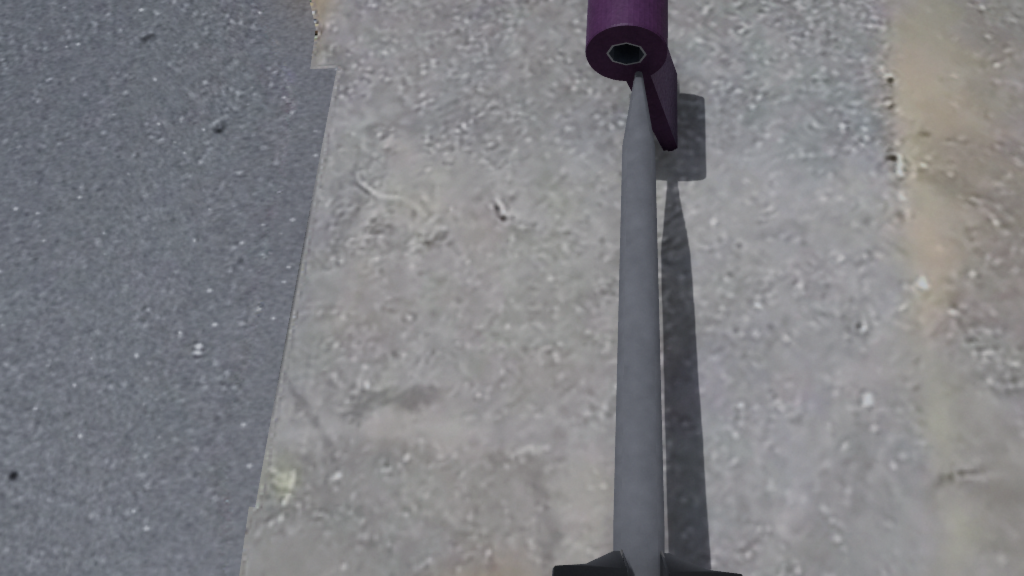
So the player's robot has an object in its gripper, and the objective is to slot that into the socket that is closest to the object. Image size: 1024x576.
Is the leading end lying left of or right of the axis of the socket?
Right
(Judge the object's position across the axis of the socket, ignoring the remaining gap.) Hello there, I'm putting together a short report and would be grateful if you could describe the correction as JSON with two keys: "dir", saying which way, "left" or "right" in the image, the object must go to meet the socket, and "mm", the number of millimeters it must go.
{"dir": "left", "mm": 3}
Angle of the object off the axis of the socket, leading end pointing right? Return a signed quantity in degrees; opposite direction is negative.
-1
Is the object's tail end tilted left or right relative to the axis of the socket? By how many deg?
1° right
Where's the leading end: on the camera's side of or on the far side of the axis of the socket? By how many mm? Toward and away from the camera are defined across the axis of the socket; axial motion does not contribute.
6 mm to the far side
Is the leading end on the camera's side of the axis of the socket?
No
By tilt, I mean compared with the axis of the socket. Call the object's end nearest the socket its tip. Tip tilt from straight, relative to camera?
4° away from the camera.
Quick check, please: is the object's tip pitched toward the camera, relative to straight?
No
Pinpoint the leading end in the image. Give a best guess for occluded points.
(638, 73)
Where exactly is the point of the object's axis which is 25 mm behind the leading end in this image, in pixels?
(638, 146)
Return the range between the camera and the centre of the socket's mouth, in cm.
30.4 cm
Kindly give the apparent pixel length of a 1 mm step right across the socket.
4.0
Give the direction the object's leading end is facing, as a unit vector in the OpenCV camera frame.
[0.06, -0.82, 0.58]
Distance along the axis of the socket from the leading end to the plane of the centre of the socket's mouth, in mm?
1 mm
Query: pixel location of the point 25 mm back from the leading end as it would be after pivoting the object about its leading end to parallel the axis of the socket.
(637, 150)
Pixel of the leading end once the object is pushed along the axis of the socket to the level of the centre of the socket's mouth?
(638, 71)
